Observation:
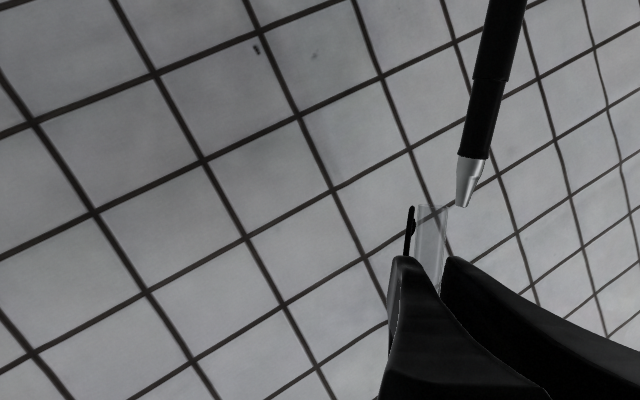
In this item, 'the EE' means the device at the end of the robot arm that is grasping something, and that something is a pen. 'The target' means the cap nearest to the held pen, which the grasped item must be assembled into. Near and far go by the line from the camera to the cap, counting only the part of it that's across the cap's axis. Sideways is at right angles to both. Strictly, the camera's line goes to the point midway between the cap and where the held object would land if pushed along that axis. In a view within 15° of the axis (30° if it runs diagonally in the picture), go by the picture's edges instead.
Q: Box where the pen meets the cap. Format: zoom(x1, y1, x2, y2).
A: zoom(370, 100, 520, 250)
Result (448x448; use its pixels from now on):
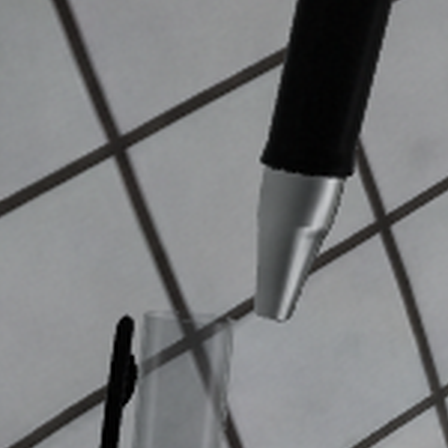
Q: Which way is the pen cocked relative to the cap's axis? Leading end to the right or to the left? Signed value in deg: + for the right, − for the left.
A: -6
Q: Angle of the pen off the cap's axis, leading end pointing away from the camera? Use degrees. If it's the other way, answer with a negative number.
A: +7
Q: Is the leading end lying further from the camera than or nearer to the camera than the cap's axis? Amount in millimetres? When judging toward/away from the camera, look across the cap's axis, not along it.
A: Can't tell exactly from this view: probably between 9.0 mm nearer and 3.0 mm further. A closer look or another angle would help.
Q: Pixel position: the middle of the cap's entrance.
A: (188, 316)
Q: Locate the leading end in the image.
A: (271, 317)
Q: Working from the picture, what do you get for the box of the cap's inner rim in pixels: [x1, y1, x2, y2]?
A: [146, 310, 231, 322]
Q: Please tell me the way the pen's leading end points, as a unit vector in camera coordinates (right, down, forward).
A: [-0.11, 0.96, 0.27]
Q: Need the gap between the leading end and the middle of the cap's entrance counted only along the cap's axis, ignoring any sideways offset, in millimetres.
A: 1.4
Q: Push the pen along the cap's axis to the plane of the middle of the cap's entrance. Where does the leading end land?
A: (270, 330)
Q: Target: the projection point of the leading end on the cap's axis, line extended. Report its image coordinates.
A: (189, 304)
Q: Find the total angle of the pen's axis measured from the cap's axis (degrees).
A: 9
